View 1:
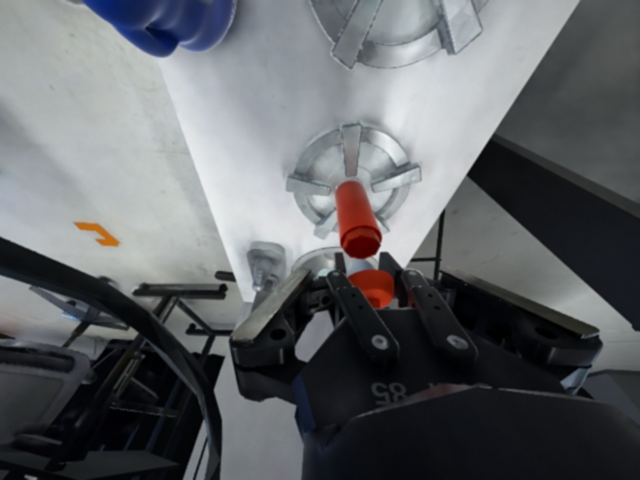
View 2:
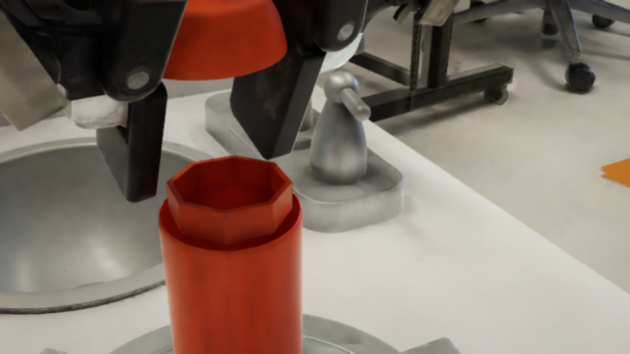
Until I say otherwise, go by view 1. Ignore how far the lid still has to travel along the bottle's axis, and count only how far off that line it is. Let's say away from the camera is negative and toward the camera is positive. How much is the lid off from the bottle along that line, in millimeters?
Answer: -5 mm
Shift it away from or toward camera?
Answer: Toward
